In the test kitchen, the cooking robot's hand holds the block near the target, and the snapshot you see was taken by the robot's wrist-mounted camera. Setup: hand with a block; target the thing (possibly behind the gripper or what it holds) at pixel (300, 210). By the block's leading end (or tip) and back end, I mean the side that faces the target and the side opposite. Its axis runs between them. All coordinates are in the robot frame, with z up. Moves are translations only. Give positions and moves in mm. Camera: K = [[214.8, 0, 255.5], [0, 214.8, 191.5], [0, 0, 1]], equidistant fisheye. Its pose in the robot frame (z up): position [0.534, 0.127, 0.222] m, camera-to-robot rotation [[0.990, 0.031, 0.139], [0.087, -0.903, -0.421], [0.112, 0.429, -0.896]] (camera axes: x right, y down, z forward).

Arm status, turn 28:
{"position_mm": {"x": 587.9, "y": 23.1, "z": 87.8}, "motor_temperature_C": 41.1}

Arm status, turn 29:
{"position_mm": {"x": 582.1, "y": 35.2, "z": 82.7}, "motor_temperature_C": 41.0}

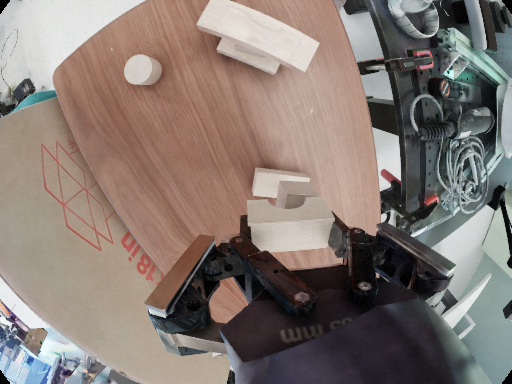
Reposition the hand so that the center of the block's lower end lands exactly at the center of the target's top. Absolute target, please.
{"x": 596.5, "y": 35.8, "z": 79.2}
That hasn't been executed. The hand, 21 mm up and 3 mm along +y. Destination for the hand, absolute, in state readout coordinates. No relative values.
{"x": 582.1, "y": 38.2, "z": 103.7}
